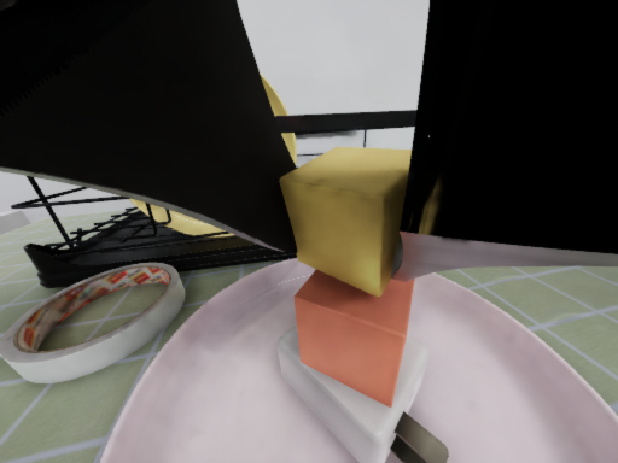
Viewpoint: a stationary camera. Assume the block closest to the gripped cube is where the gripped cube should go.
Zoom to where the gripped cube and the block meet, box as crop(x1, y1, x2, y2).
crop(240, 60, 570, 390)
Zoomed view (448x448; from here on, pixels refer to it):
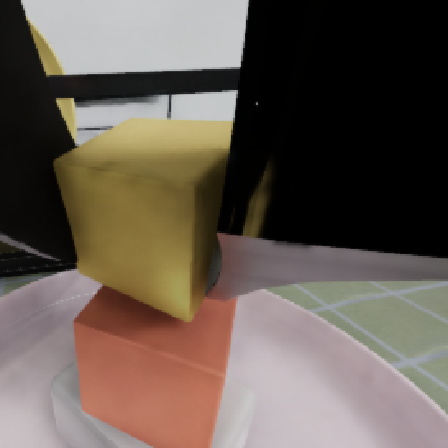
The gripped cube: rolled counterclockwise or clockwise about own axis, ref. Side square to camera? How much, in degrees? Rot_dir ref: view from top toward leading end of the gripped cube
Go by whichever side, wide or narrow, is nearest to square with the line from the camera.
30 degrees clockwise
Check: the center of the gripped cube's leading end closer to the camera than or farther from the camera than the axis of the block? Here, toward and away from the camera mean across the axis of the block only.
farther
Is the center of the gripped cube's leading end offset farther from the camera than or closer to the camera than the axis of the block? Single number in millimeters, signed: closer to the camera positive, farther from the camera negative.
-10.9
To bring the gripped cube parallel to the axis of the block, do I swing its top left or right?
right
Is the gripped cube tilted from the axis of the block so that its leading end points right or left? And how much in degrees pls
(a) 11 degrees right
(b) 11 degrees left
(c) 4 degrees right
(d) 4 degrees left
c
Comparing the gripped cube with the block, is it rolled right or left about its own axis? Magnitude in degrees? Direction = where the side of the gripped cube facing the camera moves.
11 degrees left
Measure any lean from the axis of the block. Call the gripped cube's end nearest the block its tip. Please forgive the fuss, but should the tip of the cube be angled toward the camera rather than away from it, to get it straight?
Yes
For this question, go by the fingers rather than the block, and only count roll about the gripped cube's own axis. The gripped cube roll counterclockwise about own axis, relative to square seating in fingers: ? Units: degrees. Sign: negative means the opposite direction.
-11
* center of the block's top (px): (162, 298)
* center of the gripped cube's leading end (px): (158, 258)
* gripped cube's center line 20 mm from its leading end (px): (156, 198)
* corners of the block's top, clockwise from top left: (125, 255), (240, 279), (227, 376), (70, 321)
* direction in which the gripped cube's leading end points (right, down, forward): [0.16, 0.81, 0.57]
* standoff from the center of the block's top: 6.0 mm
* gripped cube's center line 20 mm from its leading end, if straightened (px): (161, 192)
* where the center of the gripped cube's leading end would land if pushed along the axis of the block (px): (157, 275)
